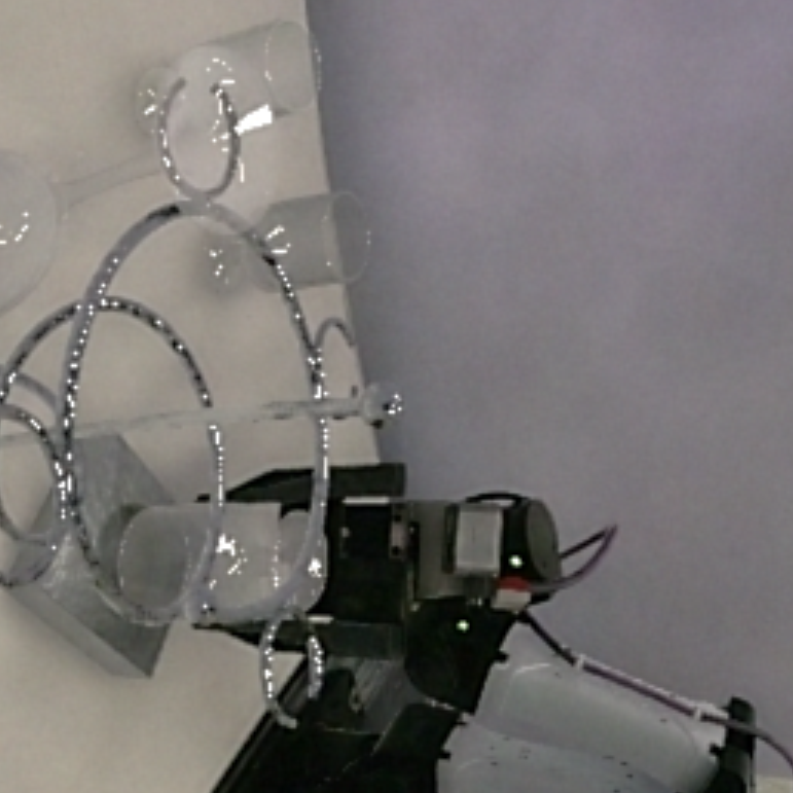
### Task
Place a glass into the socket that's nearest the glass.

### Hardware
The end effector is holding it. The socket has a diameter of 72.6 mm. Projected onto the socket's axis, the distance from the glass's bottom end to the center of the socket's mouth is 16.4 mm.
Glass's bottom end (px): [155, 561]
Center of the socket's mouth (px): [132, 560]
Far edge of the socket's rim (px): [169, 560]
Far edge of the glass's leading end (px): [189, 561]
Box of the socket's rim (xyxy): [93, 502, 169, 619]
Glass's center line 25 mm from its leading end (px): [184, 561]
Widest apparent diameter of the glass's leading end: 111 px
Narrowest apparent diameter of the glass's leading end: 72 px
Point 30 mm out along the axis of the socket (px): [167, 560]
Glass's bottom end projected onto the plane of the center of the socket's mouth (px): [136, 562]
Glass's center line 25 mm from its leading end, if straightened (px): [184, 561]
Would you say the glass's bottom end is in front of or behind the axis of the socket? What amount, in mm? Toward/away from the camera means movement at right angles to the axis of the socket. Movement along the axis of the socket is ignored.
Hard to tell from this view: somewhere between 4 mm in front and 8 mm behind. I'd look again from closer, or from another side.
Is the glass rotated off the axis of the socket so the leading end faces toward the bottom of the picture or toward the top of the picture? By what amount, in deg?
0°
